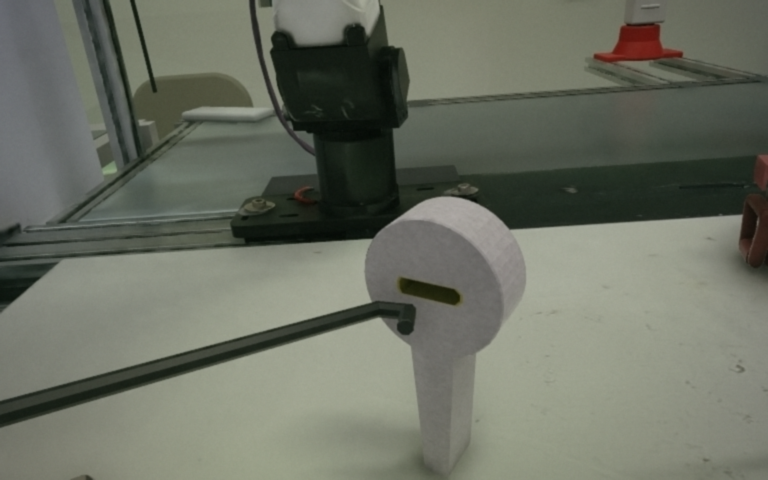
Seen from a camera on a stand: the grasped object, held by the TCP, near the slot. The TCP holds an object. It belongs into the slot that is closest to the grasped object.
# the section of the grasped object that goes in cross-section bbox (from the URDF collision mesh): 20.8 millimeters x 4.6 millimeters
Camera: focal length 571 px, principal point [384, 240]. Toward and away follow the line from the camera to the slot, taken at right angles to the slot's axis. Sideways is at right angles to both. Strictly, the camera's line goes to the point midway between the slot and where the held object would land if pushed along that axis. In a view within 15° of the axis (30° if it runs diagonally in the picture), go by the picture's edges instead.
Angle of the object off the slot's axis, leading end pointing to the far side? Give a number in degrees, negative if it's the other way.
-2
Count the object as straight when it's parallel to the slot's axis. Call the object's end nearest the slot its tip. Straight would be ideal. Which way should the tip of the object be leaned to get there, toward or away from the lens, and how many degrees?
Away from the lens, 2°
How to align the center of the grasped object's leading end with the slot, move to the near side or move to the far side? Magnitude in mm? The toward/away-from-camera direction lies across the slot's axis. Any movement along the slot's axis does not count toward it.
far side, 3.4 mm
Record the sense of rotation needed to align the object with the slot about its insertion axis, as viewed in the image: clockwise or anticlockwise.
clockwise
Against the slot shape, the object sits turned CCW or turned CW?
CCW
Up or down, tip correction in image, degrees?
Up 20°
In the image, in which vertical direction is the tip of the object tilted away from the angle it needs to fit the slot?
Down
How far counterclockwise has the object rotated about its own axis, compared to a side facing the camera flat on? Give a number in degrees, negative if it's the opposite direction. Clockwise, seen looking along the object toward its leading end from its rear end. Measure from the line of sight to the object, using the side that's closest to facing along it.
-25
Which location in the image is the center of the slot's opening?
[428, 291]
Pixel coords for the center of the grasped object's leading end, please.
[413, 310]
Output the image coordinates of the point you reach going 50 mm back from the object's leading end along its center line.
[268, 353]
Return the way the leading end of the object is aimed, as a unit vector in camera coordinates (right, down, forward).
[0.74, -0.13, 0.66]
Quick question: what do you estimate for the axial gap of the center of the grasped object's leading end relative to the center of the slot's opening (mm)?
15.3 mm
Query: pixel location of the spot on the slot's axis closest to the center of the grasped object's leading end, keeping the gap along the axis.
[405, 313]
